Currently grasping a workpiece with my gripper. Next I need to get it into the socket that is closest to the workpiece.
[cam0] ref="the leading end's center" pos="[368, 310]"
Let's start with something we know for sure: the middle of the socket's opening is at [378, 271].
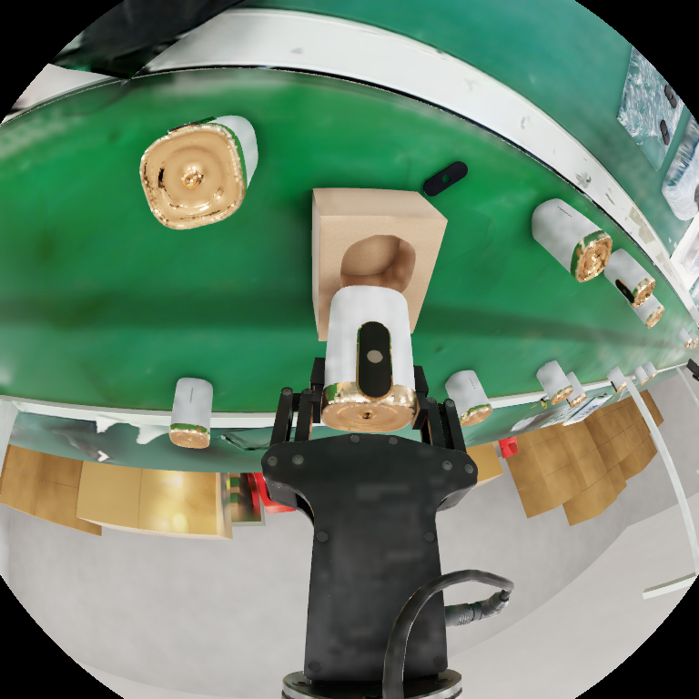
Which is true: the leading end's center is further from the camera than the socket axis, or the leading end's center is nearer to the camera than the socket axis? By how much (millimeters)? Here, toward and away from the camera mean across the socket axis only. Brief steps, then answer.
Leading end at [368, 310], socket at [378, 271]
Gap along the axis ≈ 19.7 mm
Pushed straight in, it lands at [361, 292]
Its miss has a component of 13.5 px further from the camera
Scale that way ≈ 1.11 px/mm
Offset = 13.5 / 1.11 = 12.2 mm
So: 12.2 mm further
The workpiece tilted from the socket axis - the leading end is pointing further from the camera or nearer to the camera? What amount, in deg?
2° nearer
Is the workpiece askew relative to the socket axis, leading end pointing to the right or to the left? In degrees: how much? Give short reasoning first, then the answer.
Leading end at [368, 310]
50 mm back along its center line: [367, 378]
If it were straight, that would be at [388, 371]
The difference has a component of 22.1 px to the left
At about 1.79 px/mm, that's 22.1 / 1.79 = 12.3 mm
Its rear end leans asin(12.3 / 50) = 14° that way, so its leading end points to the right
So: 14° right
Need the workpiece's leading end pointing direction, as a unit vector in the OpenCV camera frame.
[0.04, -0.84, 0.54]
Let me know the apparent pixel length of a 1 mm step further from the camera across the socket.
1.2
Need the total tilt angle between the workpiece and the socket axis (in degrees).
15
